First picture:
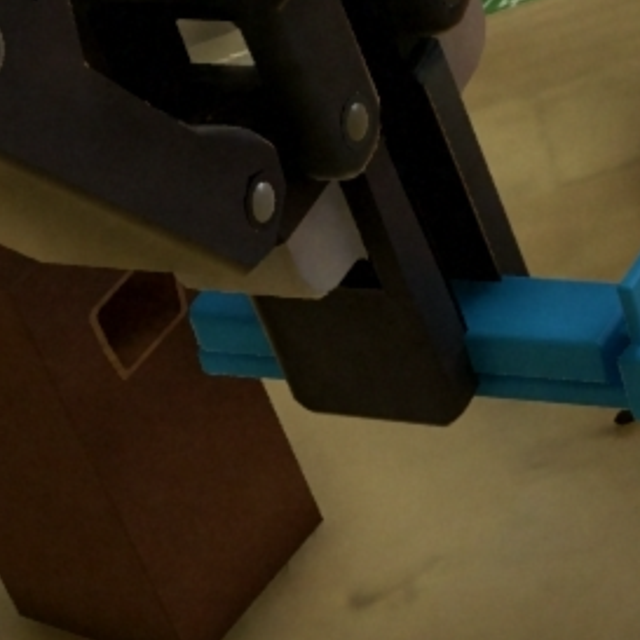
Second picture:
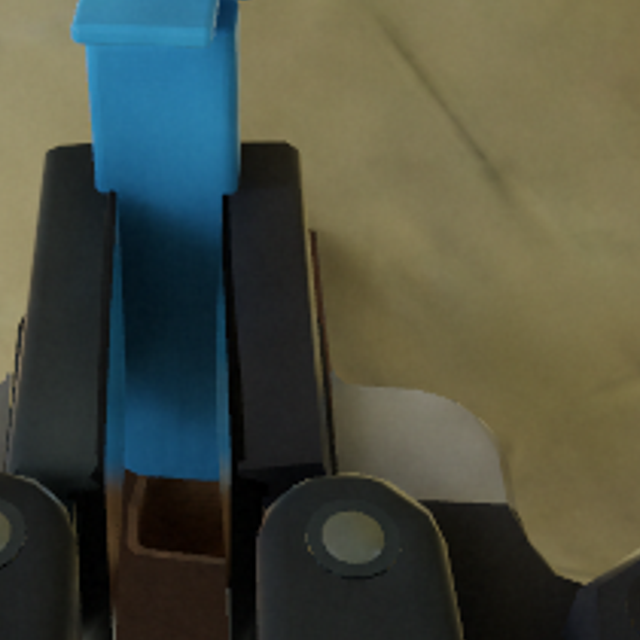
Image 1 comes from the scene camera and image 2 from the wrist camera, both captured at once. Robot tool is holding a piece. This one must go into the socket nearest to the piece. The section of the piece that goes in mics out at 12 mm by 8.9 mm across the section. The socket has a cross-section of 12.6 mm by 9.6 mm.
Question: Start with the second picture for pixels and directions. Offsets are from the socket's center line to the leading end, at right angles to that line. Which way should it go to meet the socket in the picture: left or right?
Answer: Right

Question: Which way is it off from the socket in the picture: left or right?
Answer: Left

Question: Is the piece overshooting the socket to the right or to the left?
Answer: left

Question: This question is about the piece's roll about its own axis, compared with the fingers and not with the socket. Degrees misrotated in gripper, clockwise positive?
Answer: +5°

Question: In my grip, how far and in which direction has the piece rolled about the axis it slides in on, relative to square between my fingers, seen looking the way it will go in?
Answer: 5° clockwise

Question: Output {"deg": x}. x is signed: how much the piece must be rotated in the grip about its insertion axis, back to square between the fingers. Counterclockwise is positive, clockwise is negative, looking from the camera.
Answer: {"deg": 5}

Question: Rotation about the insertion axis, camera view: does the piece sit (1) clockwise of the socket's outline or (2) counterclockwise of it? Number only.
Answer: 1

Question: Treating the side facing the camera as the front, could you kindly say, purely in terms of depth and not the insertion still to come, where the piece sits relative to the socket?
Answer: Behind it

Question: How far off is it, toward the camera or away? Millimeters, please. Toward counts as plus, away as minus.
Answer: -1.1 mm

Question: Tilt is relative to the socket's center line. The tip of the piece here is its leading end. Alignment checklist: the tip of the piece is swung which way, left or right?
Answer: right

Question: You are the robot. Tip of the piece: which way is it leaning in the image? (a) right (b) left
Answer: a
